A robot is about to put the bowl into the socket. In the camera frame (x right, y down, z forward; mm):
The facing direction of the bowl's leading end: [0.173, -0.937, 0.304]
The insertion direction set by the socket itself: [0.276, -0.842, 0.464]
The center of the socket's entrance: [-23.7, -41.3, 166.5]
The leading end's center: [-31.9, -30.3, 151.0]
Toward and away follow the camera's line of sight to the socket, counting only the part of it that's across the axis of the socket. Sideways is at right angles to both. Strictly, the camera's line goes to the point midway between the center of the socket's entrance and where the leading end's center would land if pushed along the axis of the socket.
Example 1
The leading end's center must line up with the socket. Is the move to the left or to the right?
Right

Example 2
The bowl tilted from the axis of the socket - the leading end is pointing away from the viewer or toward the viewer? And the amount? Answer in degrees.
Toward, 7 degrees

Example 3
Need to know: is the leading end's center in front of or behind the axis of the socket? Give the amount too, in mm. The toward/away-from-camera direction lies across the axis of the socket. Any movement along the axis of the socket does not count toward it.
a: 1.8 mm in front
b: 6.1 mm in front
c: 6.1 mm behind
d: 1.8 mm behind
b

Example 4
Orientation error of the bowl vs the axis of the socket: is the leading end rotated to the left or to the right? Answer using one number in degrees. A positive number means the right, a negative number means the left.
-10
